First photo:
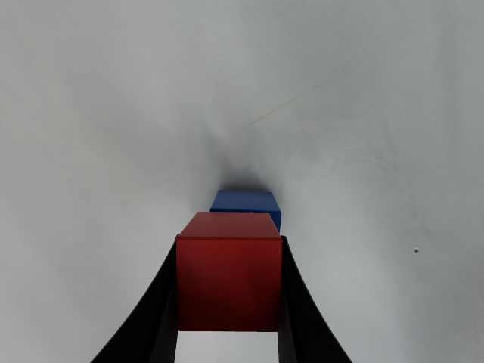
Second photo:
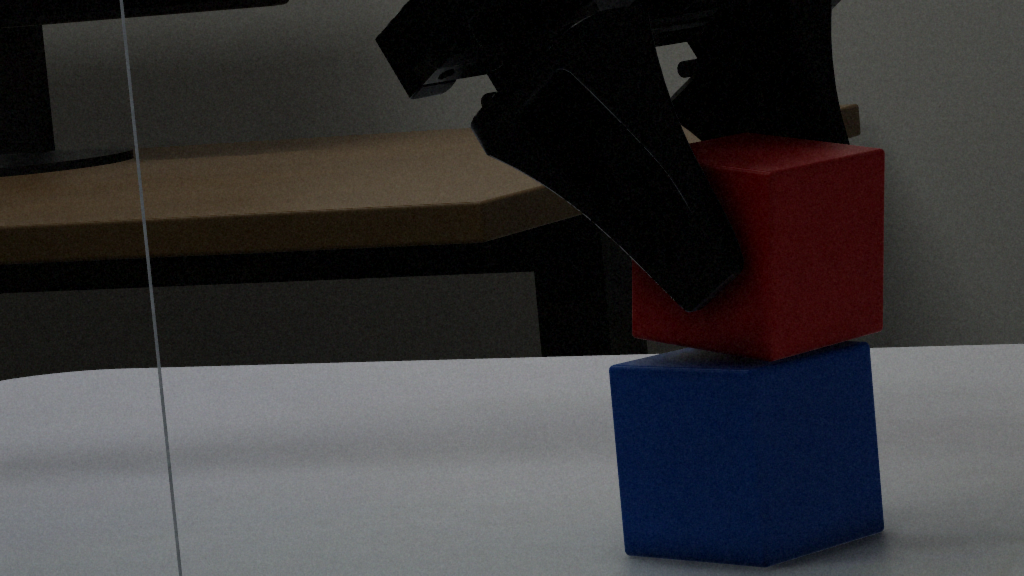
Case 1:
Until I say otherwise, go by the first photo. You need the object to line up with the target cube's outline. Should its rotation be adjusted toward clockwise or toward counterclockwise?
It should be adjusted toward clockwise.
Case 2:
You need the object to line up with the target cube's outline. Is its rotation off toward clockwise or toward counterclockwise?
It's off toward counterclockwise.
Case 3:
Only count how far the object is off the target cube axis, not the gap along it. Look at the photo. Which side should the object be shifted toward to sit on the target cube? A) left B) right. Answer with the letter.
B
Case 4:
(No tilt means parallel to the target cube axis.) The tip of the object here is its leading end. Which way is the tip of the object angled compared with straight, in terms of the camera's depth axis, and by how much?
Away from the camera, 7°
